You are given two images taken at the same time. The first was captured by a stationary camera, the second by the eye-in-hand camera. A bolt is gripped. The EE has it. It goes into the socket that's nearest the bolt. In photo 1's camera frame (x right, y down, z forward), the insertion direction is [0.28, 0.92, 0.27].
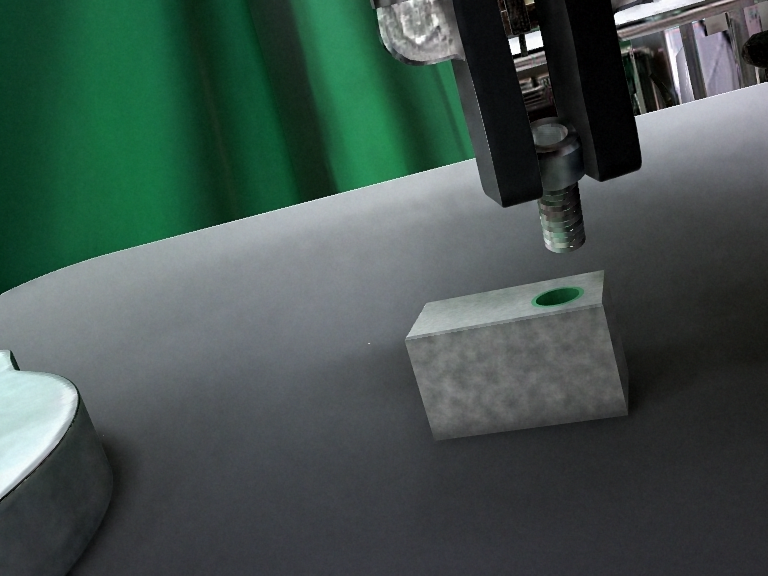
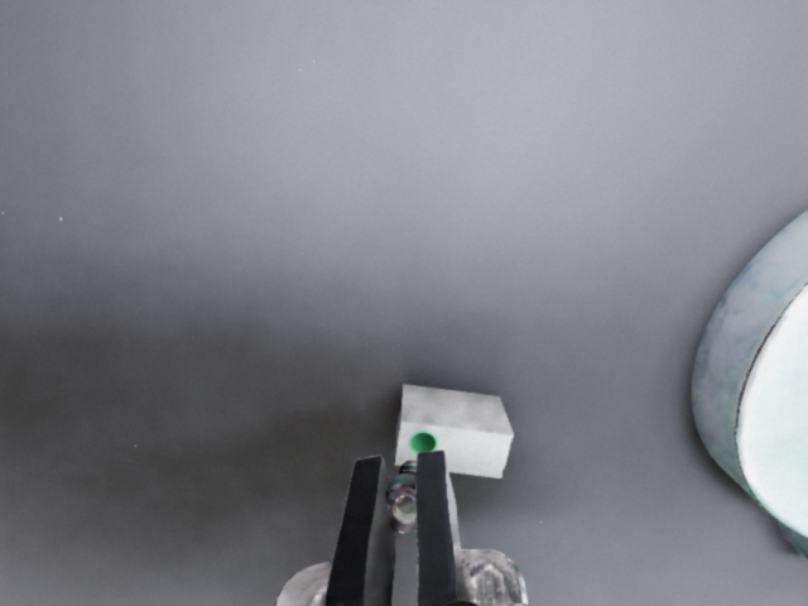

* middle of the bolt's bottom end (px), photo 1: x=565, y=239
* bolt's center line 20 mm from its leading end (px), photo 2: x=406, y=502
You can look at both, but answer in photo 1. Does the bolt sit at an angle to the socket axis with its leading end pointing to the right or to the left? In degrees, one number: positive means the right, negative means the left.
-3
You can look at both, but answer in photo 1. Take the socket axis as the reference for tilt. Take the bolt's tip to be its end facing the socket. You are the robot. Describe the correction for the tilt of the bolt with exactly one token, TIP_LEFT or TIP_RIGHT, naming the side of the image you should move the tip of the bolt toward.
TIP_RIGHT
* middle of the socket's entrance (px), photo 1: x=557, y=296
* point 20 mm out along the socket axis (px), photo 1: x=533, y=198
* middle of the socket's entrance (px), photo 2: x=423, y=442
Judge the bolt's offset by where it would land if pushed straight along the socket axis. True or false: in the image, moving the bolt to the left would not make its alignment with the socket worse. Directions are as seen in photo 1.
True
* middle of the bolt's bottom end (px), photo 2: x=411, y=472
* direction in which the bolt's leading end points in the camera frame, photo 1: [0.25, 0.73, 0.63]
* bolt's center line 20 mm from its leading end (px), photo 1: x=551, y=154
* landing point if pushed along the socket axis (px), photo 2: x=412, y=450
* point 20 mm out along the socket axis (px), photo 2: x=424, y=490
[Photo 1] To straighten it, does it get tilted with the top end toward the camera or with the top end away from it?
Top away
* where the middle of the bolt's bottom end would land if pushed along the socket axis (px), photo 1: x=576, y=286
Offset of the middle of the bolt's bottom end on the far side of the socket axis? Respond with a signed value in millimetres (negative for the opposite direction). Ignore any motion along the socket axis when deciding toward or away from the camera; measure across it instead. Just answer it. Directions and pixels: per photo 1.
3.5
